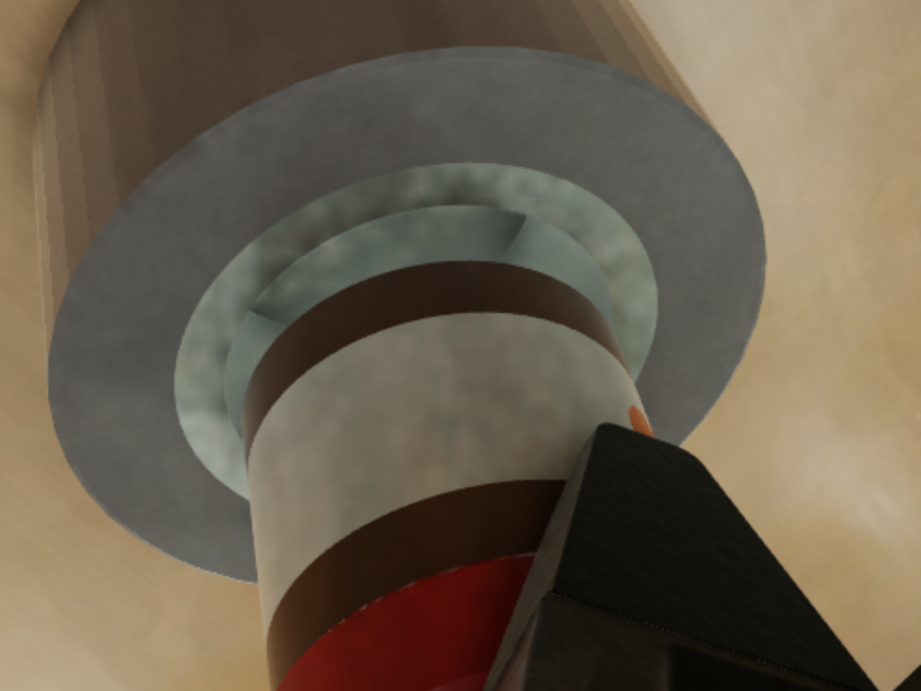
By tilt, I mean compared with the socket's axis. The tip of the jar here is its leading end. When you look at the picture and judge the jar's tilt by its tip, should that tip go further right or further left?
The tip should go further left.
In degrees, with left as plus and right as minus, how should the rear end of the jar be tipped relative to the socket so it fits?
-4°
